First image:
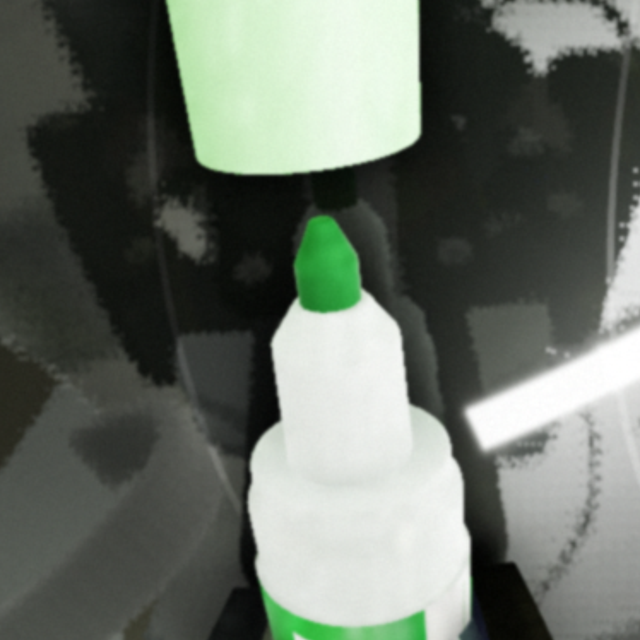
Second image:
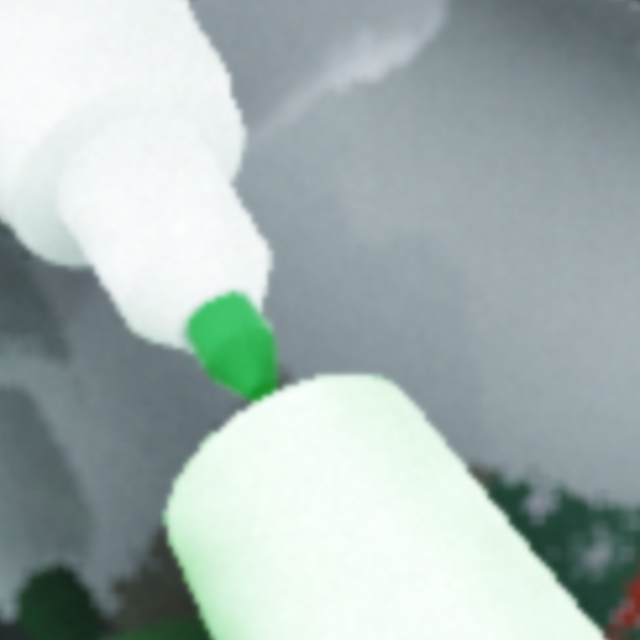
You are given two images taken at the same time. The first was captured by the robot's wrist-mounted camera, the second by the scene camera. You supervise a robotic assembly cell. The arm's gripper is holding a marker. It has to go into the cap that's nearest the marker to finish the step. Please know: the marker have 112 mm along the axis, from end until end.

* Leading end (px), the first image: x=320, y=218
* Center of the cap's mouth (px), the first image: x=308, y=143
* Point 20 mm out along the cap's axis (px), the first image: x=337, y=396
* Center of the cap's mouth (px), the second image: x=293, y=474
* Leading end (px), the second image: x=264, y=392
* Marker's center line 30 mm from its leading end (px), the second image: x=62, y=65
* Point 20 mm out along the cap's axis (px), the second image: x=151, y=238
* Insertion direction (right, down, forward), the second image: [0.47, 0.60, -0.65]
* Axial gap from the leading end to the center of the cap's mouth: 4.9 mm
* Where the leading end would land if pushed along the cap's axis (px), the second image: x=302, y=454
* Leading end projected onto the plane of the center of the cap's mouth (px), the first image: x=312, y=148
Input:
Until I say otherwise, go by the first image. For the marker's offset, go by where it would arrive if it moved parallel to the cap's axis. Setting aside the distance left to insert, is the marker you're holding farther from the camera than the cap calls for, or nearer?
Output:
Nearer
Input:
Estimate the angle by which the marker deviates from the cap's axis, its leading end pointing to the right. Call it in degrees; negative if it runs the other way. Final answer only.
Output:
-1
